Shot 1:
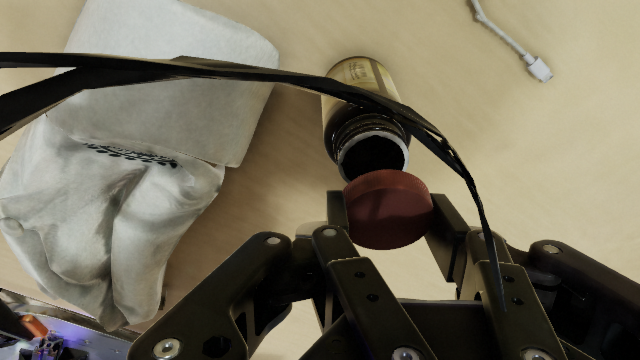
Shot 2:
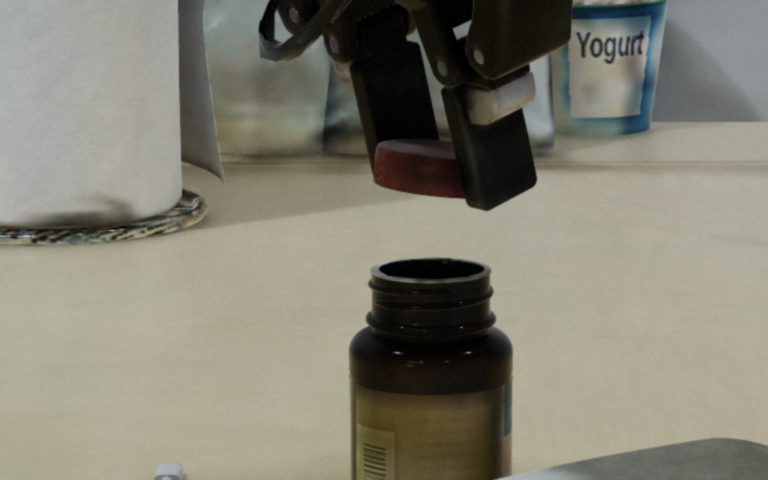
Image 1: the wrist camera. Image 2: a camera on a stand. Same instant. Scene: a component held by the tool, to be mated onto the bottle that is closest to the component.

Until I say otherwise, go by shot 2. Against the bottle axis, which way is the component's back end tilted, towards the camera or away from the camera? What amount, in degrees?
away, 1.3 deg

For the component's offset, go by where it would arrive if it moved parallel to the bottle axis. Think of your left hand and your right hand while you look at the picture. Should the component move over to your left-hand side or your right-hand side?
It should move over to the left-hand side.

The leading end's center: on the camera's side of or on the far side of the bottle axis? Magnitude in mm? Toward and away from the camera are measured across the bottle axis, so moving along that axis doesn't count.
far side, 6 mm

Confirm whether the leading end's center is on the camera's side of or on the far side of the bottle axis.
far side

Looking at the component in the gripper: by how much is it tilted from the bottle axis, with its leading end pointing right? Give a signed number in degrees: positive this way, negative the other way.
-4.9

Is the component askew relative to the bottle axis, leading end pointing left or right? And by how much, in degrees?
left, 4.9 deg
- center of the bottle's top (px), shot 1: (373, 163)
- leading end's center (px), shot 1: (383, 203)
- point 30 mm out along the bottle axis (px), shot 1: (382, 203)
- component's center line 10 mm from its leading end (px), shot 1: (386, 220)
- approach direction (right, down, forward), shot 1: [-0.02, -0.61, 0.79]
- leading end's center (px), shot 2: (443, 186)
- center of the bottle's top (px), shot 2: (430, 268)
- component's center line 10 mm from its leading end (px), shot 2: (446, 152)
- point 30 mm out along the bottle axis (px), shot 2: (430, 165)
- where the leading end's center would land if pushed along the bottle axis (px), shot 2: (443, 264)
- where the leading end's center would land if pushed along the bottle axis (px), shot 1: (376, 173)
